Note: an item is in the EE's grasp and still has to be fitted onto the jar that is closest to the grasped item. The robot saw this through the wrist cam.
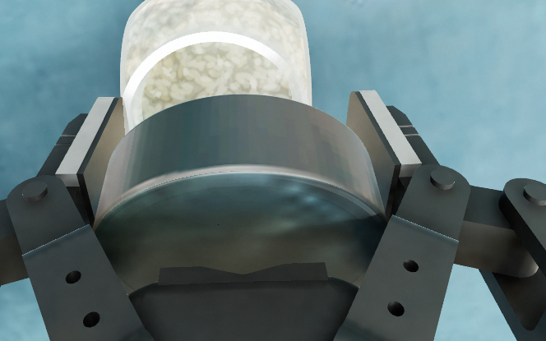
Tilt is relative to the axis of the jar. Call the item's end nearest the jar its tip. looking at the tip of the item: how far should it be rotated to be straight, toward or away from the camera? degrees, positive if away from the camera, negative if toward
+28.3°

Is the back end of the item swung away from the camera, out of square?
Yes

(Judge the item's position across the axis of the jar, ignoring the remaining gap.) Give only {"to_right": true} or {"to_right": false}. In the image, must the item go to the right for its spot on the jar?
{"to_right": false}

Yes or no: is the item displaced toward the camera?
No
